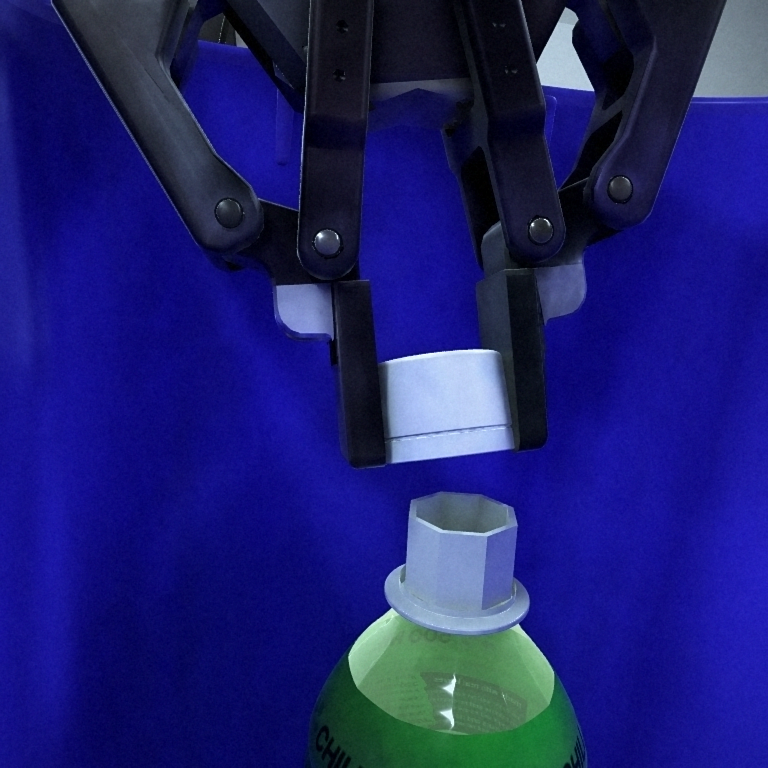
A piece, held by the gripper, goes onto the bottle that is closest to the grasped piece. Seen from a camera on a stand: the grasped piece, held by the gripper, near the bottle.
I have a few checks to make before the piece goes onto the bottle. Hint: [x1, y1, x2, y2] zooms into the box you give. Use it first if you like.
[310, 280, 620, 590]
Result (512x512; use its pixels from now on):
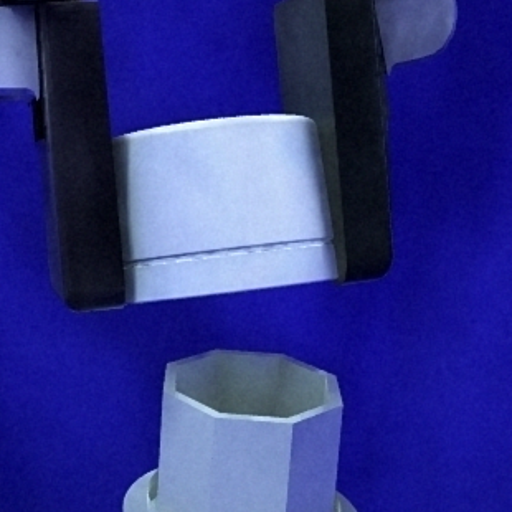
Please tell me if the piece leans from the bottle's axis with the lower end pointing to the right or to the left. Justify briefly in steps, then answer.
Lower end at (222, 293)
20 mm back along its center line: (202, 140)
If it were straight, that would be at (232, 141)
The difference has a component of 30.7 px to the left
At about 7.84 px/mm, that's 30.7 / 7.84 = 3.9 mm
Its tail end leans asin(3.9 / 20) = 11° that way, so its lower end points to the right
=> right
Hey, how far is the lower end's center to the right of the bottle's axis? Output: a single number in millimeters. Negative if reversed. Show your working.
Lower end at (222, 293), bottle at (251, 383)
Gap along the axis ≈ 12.6 mm
Pushed straight on, it lands at (216, 384)
Its miss has a component of 34.8 px to the left
Scale that way ≈ 7.64 px/mm
Offset = 34.8 / 7.64 = 4.6 mm
=> -4.6
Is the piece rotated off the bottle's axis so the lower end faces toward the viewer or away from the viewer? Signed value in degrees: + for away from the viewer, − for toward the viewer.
-17
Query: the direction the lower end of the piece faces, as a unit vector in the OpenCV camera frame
[0.12, 0.99, -0.10]
